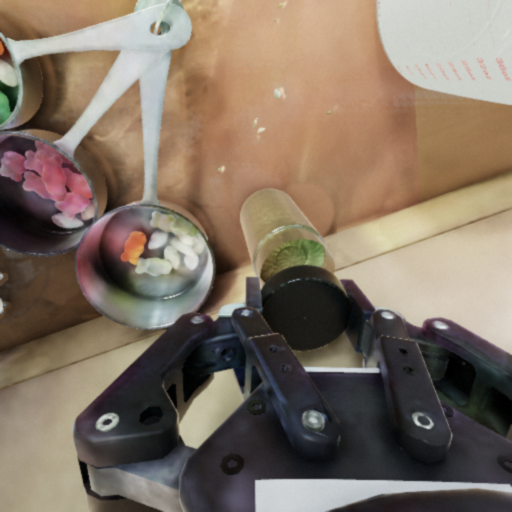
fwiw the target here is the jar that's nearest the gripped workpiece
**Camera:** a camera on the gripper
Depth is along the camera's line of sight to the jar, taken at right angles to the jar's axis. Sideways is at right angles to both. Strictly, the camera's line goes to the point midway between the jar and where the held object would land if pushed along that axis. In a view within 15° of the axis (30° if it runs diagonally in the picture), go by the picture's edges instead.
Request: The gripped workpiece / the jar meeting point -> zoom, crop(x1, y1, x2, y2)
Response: crop(220, 170, 400, 350)
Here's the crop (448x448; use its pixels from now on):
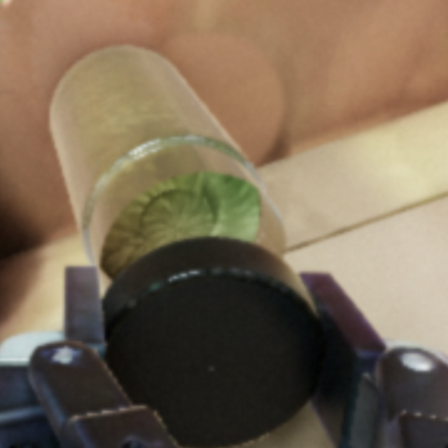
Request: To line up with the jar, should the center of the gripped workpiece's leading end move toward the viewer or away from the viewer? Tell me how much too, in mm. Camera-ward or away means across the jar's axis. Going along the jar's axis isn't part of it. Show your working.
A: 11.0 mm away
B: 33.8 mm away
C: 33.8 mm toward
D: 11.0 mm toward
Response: Leading end at (202, 329), jar at (178, 229)
Gap along the axis ≈ 21.4 mm
Pushed straight on, it lands at (176, 274)
Its miss has a component of 40.2 px away from the viewer
Scale that way ≈ 3.65 px/mm
Offset = 40.2 / 3.65 = 11.0 mm
Answer: D
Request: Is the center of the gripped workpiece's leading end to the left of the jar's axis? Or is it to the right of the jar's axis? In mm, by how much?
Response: 4.8 mm left
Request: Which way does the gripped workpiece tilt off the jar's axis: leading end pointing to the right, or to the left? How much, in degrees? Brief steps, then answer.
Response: Leading end at (202, 329)
10 mm back along its center line: (209, 360)
If it were straight, that would be at (216, 359)
The difference has a component of 6.1 px to the left
At about 5.11 px/mm, that's 6.1 / 5.11 = 1.2 mm
Its back end leans asin(1.2 / 10) = 7° that way, so its leading end points to the right
Answer: 7° right
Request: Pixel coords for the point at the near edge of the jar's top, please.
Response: (146, 161)
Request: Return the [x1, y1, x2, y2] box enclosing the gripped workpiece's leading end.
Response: [94, 235, 310, 411]
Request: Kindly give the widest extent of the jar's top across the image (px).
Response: 167
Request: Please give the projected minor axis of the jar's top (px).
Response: 140
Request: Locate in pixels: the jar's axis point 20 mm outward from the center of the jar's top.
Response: (202, 276)
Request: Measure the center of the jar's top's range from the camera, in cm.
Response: 17.4 cm
